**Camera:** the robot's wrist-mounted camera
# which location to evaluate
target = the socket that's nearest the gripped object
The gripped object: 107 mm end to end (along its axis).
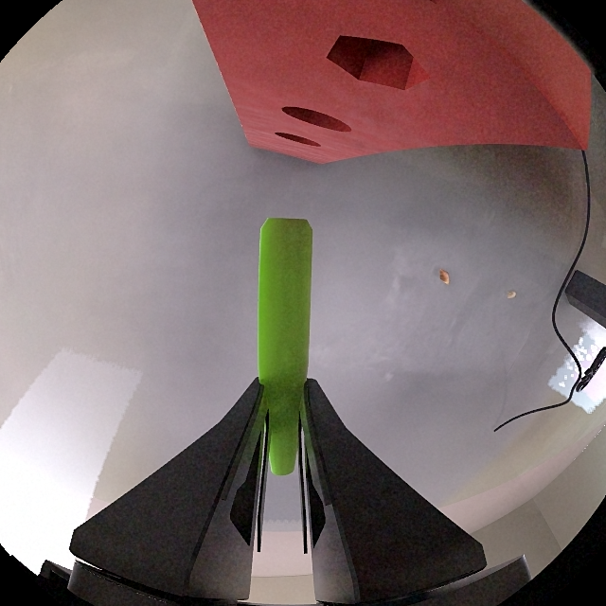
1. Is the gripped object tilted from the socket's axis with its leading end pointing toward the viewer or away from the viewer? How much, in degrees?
8.2 degrees away

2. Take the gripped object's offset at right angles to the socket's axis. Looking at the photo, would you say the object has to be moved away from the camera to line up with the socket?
No

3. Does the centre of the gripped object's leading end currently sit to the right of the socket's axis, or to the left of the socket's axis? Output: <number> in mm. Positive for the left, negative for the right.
0

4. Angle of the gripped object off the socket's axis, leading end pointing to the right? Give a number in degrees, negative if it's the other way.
-12.6

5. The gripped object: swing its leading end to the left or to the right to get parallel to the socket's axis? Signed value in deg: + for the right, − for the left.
12.6
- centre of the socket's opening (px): (317, 119)
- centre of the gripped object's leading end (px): (287, 218)
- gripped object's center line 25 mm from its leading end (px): (284, 299)
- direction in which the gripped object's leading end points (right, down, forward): [0.04, -0.96, -0.29]
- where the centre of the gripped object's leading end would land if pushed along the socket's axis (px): (315, 121)
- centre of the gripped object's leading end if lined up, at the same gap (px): (288, 220)
